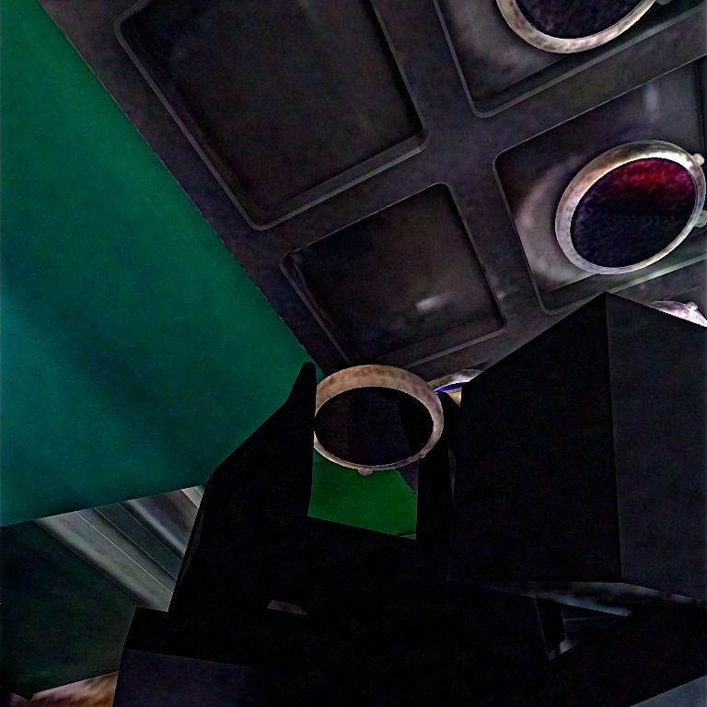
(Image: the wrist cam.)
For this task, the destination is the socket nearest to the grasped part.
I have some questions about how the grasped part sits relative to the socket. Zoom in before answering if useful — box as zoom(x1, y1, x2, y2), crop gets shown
zoom(260, 100, 680, 520)
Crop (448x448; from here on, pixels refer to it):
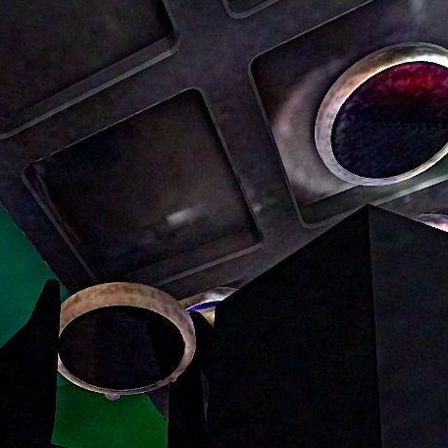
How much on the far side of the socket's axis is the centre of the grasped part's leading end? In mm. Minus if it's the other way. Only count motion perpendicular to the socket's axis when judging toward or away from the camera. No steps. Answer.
21
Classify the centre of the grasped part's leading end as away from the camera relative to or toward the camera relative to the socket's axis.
away
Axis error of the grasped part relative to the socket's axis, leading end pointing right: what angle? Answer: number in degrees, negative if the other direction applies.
0.7
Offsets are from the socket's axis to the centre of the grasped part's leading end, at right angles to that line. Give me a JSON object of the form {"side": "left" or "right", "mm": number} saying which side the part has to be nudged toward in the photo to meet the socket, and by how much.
{"side": "right", "mm": 11}
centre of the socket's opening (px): [148, 210]
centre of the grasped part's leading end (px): [120, 332]
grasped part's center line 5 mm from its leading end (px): [120, 344]
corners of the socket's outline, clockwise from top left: [17, 171], [199, 83], [266, 245], [110, 302]
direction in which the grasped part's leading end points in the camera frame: [0.02, -0.65, 0.76]
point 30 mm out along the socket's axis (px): [153, 268]
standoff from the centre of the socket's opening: 35 mm
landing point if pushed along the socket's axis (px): [118, 260]
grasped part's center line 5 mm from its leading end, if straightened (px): [121, 344]
